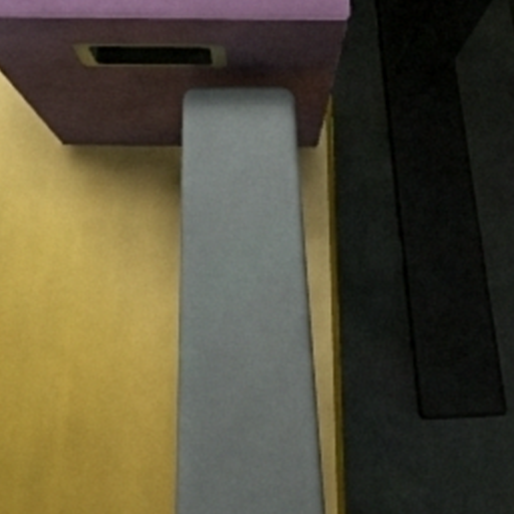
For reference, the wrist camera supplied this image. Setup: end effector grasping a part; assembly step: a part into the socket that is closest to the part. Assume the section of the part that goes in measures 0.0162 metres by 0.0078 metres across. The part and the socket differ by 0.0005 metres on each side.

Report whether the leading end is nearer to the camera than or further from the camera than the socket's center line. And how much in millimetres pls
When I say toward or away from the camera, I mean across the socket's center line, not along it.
7.6 mm further

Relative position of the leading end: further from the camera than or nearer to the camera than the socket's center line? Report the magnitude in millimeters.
7.6 mm further

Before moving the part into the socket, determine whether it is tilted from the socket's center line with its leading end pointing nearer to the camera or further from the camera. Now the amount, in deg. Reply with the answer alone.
16° further

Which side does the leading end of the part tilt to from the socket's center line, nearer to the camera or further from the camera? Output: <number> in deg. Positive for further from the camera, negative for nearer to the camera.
+16
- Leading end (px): (237, 95)
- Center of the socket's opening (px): (151, 55)
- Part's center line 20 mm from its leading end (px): (240, 233)
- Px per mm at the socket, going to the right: 7.0
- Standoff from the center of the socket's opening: 3.3 mm
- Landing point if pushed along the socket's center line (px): (238, 73)
